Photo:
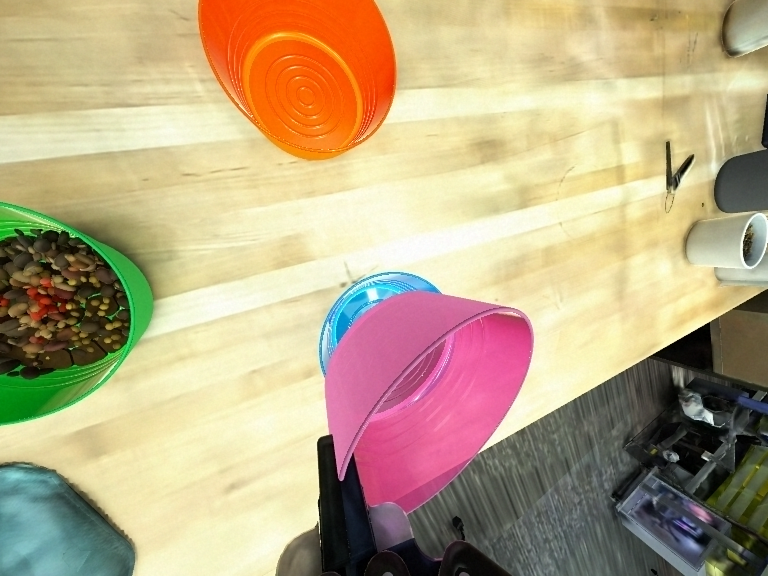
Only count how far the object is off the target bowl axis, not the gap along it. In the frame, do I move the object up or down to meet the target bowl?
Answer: down
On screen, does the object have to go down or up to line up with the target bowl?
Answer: Down
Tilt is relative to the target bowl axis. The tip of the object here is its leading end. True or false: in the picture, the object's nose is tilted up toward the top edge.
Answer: True
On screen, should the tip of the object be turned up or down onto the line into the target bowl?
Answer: down
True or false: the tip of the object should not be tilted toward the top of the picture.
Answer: True
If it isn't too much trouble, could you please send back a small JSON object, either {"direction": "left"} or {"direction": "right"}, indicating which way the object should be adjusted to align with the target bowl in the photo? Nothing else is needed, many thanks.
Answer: {"direction": "right"}
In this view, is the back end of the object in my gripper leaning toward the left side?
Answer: No
